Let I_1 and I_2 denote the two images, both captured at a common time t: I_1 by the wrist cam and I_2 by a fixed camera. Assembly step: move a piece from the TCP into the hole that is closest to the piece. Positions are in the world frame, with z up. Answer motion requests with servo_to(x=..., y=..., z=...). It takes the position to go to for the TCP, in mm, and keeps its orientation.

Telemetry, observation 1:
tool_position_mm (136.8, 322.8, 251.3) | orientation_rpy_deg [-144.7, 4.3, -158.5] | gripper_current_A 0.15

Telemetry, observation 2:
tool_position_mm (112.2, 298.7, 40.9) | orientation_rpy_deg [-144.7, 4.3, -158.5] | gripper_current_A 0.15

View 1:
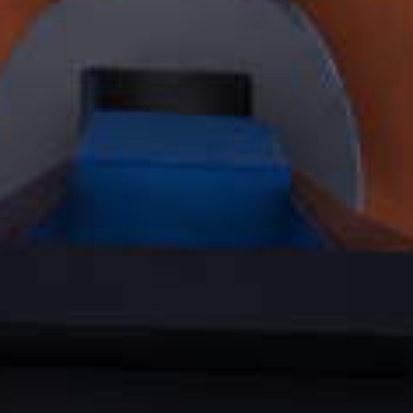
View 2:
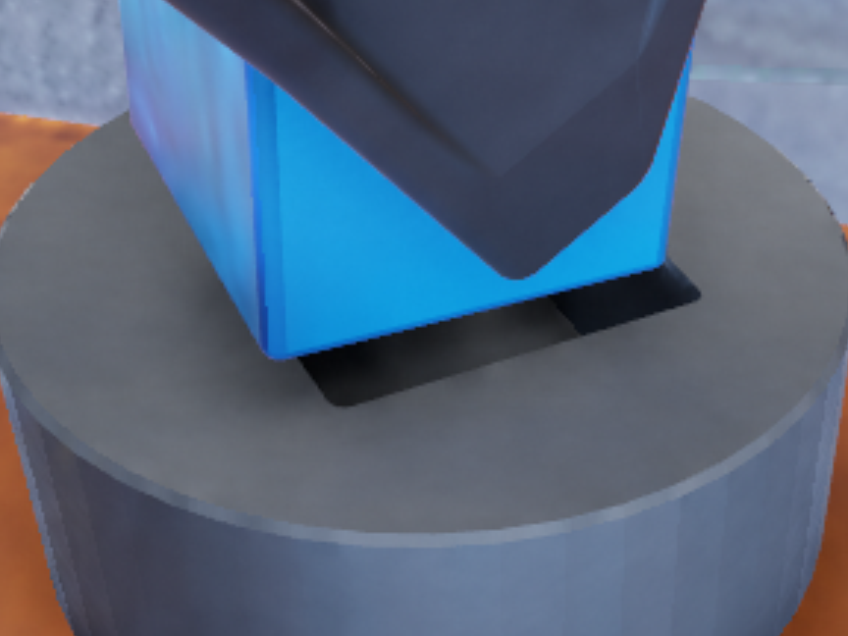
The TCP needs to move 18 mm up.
servo_to(x=112.2, y=298.7, z=58.9)
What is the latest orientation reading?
[-144.7, 4.3, -158.5]
